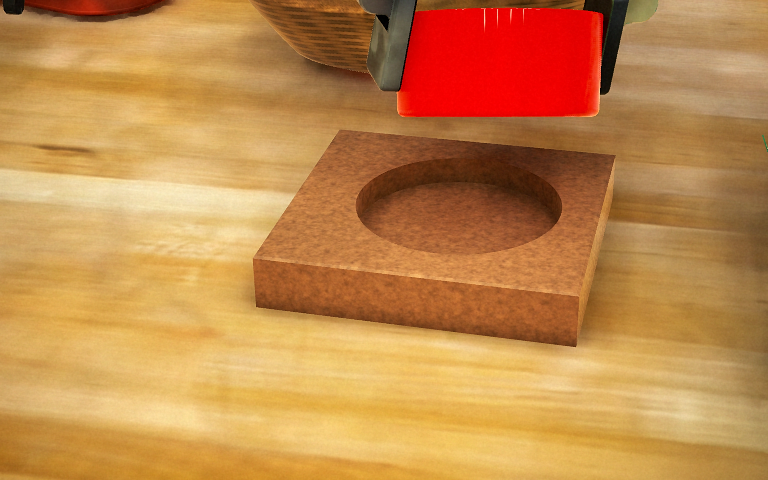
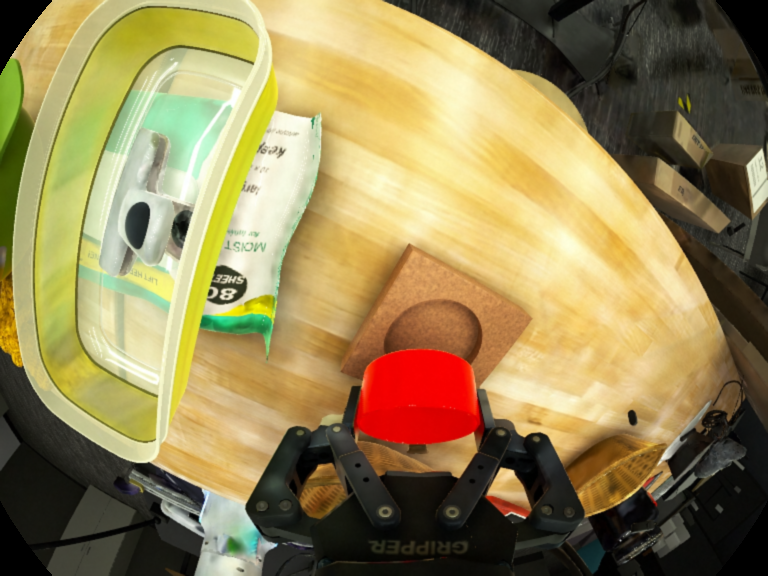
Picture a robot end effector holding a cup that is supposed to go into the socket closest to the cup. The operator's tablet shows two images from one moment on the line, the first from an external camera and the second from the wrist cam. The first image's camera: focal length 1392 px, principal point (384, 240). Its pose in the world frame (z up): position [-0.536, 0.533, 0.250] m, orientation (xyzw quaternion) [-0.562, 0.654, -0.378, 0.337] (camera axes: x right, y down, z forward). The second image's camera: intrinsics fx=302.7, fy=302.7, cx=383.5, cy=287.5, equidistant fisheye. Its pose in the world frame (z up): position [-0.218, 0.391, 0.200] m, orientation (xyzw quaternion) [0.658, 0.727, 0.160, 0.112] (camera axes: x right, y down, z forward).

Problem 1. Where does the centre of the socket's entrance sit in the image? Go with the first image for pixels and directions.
(458, 203)
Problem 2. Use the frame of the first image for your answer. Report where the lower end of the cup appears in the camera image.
(497, 116)
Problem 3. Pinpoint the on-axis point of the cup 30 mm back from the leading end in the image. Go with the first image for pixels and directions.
(498, 30)
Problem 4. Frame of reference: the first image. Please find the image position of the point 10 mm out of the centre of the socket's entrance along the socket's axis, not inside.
(458, 178)
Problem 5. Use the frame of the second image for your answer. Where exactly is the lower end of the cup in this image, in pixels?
(418, 377)
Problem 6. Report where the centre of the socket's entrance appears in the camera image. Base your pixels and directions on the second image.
(434, 345)
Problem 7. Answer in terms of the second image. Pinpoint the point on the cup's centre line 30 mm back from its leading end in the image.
(418, 420)
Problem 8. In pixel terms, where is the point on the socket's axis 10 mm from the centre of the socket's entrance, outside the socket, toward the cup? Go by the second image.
(437, 353)
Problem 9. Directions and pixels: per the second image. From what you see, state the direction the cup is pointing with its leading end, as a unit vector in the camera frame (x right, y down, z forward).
[0.07, -0.71, 0.70]
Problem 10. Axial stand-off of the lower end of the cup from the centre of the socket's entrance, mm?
30 mm
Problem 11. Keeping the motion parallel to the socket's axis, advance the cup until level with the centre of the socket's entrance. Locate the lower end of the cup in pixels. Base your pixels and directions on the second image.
(413, 351)
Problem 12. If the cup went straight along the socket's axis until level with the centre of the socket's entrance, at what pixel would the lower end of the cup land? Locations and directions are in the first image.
(495, 192)
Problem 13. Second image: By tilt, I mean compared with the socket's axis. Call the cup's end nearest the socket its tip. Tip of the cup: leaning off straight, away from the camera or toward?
Toward
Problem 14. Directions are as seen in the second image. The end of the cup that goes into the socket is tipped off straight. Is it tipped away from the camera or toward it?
toward
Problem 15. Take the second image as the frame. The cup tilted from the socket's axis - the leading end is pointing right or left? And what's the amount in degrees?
Right, 12.8°
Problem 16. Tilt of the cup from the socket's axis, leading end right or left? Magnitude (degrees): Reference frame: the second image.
Right, 12.8°
